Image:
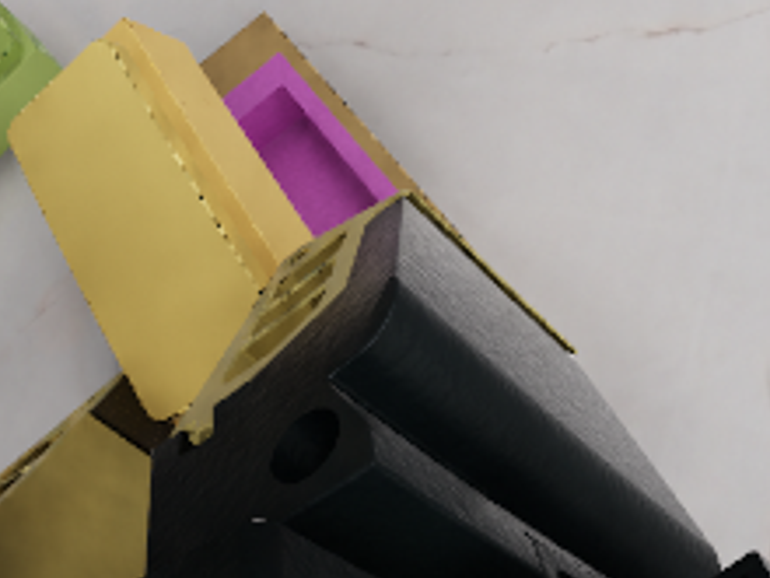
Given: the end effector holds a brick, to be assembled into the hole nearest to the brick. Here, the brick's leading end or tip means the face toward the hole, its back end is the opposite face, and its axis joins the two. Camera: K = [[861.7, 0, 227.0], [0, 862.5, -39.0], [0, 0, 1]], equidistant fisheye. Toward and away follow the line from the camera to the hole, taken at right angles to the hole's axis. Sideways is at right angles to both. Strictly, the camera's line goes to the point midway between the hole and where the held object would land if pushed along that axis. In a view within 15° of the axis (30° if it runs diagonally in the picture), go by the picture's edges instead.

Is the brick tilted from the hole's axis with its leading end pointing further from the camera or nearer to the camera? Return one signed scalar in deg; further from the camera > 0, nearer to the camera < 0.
8
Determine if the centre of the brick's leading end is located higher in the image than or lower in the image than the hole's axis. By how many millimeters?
Lower, 9.6 mm
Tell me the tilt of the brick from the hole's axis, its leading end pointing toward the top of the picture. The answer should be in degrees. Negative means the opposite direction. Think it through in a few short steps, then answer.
Leading end at (206, 231)
20 mm back along its center line: (139, 223)
If it were straight, that would be at (147, 187)
The difference has a component of 33.3 px toward the bottom of the picture
At about 6.32 px/mm, that's 33.3 / 6.32 = 5.3 mm
Its back end leans asin(5.3 / 20) = 15° that way, so its leading end points toward the top of the picture
=> 15
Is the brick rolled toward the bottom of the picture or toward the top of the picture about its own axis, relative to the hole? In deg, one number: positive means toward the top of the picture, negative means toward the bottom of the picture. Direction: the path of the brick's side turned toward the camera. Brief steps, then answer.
Across its leading end, its midline runs from (126, 96) to (302, 384)
Matched to the hole, that would run from (117, 105) to (314, 375)
So it's rolled about 5° toward the bottom of the picture
=> -5
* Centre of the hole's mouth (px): (297, 238)
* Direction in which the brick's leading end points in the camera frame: [0.50, 0.32, 0.81]
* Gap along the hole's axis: 26.3 mm
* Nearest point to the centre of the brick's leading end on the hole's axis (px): (240, 188)
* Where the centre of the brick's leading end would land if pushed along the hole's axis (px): (267, 276)
